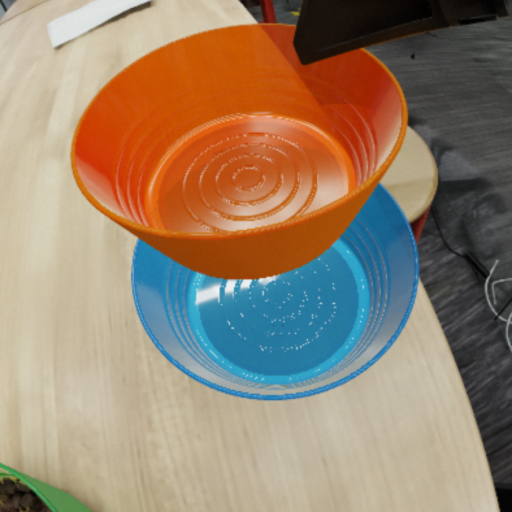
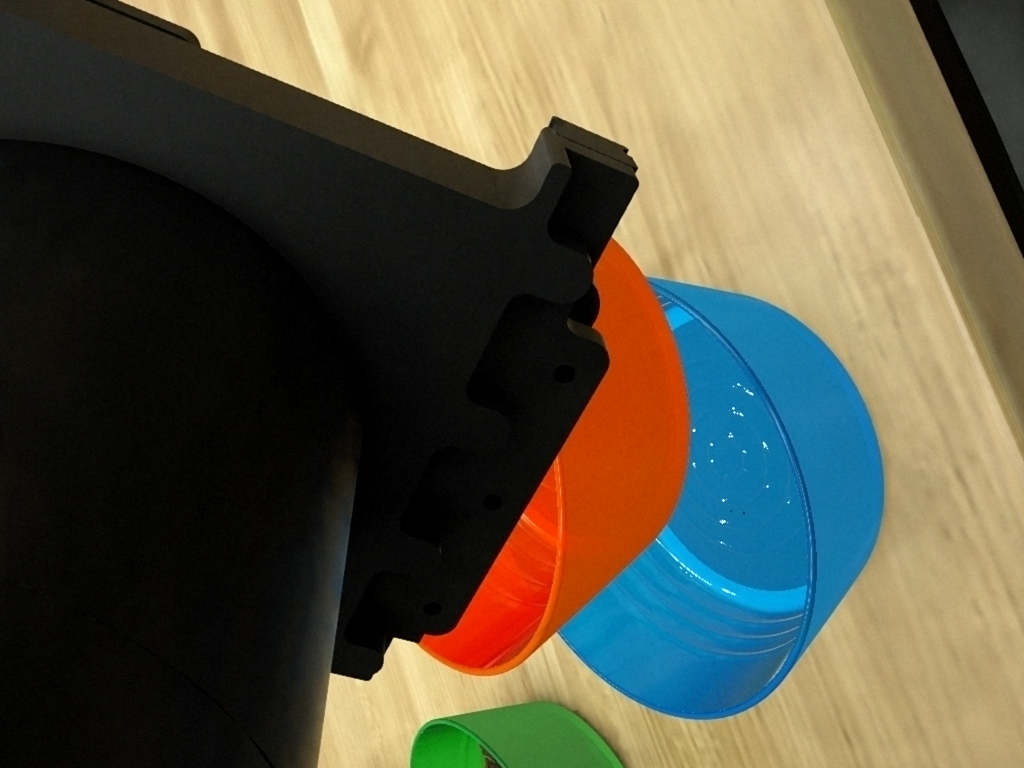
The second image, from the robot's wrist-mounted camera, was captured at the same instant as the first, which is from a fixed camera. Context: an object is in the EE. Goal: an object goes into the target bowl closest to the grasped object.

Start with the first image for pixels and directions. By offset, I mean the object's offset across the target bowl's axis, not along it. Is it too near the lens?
No
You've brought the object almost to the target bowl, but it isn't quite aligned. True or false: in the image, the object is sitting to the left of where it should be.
True
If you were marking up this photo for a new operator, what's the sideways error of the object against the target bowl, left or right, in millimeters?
Left, 6 mm
